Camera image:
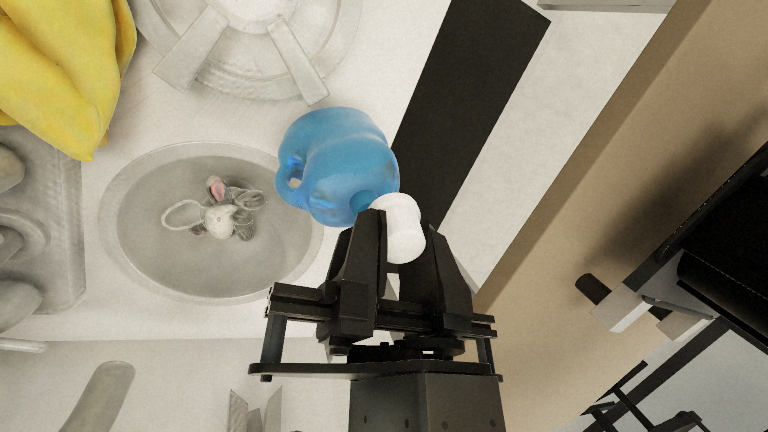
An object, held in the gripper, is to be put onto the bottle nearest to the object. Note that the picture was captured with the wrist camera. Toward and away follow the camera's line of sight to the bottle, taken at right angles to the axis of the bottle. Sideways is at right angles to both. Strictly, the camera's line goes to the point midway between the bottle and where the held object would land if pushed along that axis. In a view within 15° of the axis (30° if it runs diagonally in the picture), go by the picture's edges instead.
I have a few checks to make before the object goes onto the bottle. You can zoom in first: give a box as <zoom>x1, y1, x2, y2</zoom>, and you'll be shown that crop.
<zoom>330, 180, 440, 290</zoom>
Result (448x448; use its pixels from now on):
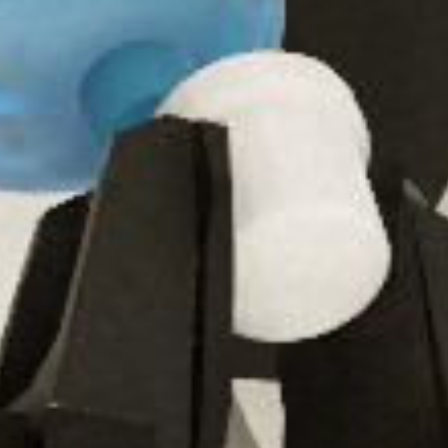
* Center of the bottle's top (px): (165,146)
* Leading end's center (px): (252,137)
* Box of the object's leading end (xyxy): [144, 48, 356, 217]
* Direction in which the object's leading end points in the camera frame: [-0.19, -0.63, 0.75]
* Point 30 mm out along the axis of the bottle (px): (249,310)
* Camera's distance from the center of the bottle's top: 15.0 cm
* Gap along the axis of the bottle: 2.3 mm
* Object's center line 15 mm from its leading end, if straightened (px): (297,211)
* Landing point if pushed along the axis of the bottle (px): (245,127)
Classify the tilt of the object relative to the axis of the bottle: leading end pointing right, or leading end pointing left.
Right
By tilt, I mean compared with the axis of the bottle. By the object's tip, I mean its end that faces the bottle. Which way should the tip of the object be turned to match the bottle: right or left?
Left
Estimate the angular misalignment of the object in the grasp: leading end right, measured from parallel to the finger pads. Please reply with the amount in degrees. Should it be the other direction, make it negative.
-1
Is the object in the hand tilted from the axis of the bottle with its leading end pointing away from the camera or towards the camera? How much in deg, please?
2° towards
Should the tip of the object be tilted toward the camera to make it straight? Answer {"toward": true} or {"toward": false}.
{"toward": false}
